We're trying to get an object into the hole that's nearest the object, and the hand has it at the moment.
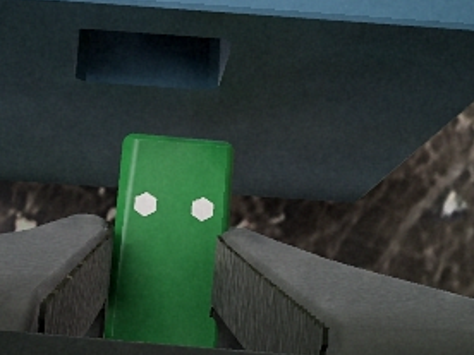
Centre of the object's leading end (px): [177, 148]
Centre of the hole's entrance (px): [149, 61]
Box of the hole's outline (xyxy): [69, 27, 234, 90]
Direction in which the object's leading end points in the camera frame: [0.08, -0.97, 0.25]
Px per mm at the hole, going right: 7.9
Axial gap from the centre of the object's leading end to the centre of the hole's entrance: 9.2 mm
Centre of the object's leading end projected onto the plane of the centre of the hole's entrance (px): [181, 82]
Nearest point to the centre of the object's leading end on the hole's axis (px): [144, 131]
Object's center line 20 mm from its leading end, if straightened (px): [169, 301]
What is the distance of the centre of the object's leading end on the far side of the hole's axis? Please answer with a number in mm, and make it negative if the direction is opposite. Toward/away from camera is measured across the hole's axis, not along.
7.4
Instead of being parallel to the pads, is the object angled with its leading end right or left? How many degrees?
0 deg
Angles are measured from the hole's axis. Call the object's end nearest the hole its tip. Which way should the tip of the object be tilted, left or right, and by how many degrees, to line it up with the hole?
Left, 2 degrees
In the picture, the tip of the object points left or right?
right
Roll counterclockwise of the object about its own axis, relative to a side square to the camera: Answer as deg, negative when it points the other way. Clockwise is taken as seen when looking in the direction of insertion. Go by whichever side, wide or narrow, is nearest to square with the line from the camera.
-1
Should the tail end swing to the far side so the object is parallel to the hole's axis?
No
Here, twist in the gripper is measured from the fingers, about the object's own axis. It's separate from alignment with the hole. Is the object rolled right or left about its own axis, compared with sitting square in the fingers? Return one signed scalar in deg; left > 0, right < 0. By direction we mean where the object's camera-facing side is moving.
0
